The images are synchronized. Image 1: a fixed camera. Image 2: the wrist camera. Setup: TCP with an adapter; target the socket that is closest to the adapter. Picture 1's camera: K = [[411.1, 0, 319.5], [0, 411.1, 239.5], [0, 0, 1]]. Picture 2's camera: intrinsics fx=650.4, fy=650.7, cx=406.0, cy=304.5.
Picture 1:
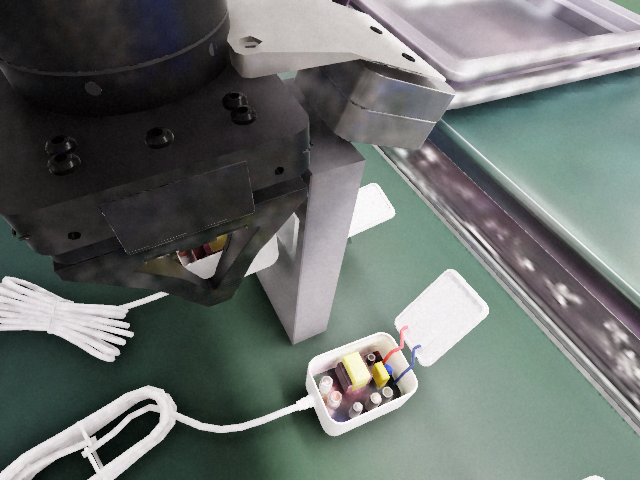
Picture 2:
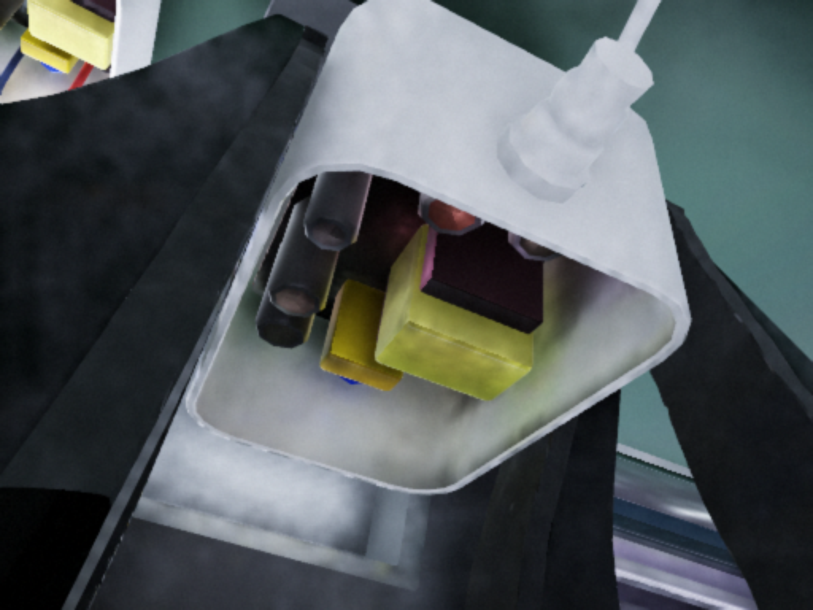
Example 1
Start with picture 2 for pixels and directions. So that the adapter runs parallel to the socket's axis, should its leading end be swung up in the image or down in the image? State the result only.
Up

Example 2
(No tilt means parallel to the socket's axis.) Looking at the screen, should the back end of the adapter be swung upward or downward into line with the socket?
downward

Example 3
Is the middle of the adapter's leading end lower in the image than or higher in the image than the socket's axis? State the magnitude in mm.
Higher, 6.4 mm

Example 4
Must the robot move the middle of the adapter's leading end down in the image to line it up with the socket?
Yes

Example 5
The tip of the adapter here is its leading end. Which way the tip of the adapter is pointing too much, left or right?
It points too much to the left.

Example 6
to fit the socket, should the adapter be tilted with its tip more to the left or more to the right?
right

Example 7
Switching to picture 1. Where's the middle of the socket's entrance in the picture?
[276, 211]

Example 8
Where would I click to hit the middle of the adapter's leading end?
[267, 220]

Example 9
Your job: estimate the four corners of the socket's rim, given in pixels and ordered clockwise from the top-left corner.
[260, 164], [295, 218], [292, 257], [261, 205]

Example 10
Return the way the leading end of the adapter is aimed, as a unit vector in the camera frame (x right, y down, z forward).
[0.90, -0.37, 0.25]

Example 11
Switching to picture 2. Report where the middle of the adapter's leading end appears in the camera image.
[332, 383]

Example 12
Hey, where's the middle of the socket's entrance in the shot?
[295, 432]

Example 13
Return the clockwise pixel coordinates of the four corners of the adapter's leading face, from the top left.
[255, 277], [436, 345], [417, 498], [200, 432]

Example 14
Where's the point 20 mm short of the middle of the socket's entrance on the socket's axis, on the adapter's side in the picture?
[338, 386]

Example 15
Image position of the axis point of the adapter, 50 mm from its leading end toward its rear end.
[549, 109]

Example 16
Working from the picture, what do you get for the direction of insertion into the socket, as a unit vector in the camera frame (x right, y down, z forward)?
[-0.37, 0.41, 0.83]

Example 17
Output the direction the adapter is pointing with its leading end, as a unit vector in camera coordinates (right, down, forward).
[-0.42, 0.51, 0.75]

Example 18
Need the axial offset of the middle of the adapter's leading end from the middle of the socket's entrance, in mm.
3.0 mm

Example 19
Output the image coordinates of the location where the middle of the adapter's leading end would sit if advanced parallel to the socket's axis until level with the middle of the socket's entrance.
[326, 390]

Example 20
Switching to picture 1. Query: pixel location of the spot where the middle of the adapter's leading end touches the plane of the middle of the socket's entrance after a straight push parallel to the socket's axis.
[273, 218]
